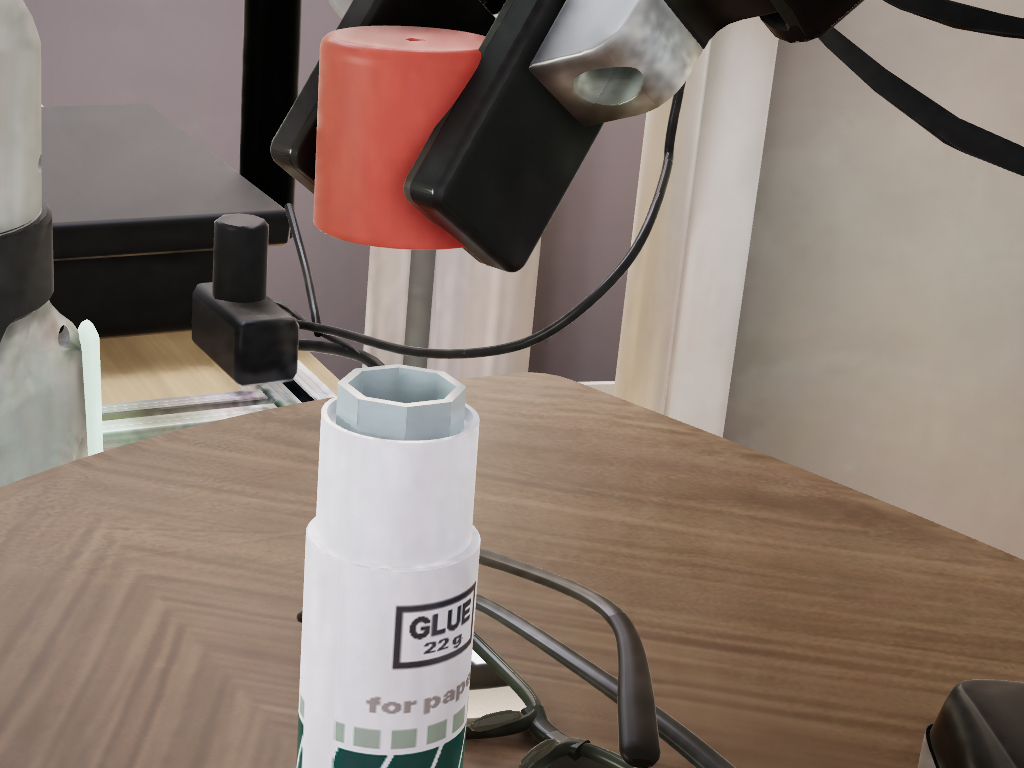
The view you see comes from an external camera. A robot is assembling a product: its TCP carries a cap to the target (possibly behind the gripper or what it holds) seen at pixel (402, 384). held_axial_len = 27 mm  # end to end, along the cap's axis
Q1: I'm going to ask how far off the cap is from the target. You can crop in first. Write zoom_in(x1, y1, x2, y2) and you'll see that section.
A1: zoom_in(200, 0, 720, 520)
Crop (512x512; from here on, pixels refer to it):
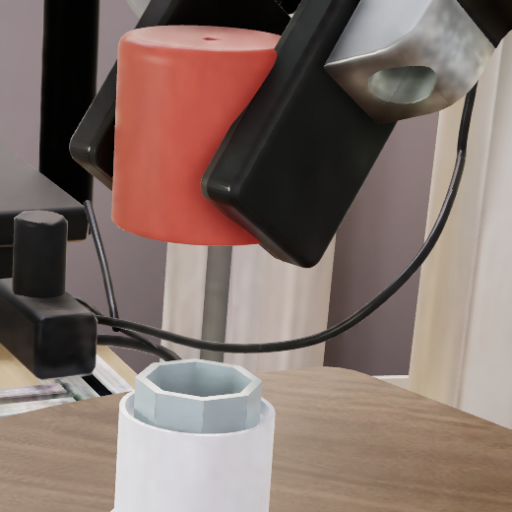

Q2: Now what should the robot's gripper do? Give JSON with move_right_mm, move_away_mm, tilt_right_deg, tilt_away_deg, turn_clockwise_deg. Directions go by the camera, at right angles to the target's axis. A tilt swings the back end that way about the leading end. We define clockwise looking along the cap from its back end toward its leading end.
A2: {"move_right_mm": 0.6, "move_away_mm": 2.0, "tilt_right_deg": 1, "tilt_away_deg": 0, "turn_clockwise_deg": 0}
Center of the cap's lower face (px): [203, 222]
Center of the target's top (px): [199, 378]
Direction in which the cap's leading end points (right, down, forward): [-0.06, 0.95, 0.32]
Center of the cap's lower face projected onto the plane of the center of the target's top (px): [194, 383]
